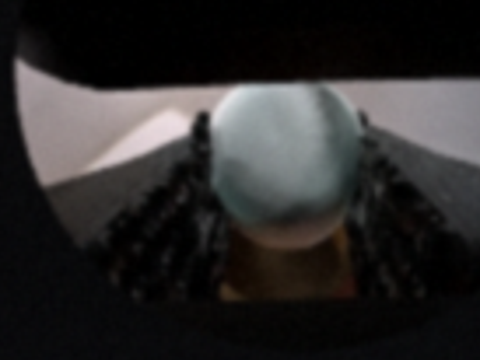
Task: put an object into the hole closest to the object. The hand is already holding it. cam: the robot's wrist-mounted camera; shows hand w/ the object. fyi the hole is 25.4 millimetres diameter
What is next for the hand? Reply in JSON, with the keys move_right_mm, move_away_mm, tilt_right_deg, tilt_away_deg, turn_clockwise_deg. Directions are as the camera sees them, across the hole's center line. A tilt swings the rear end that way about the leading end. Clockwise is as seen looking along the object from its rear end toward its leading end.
{"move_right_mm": -2.5, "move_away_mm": -6.2, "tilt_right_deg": 1, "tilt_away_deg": 14, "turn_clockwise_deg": 0}

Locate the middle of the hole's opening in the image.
(276, 237)

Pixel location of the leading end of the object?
(287, 182)

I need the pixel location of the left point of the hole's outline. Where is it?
(206, 240)

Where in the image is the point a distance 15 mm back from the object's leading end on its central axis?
(285, 162)

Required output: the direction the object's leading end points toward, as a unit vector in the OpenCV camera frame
[0.02, 0.17, 0.99]

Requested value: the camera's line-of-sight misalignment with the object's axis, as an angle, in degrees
12 deg

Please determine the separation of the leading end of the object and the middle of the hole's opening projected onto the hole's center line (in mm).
9.7 mm

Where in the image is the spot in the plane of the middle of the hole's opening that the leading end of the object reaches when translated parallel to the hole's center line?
(288, 205)

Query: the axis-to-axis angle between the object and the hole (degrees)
14 deg
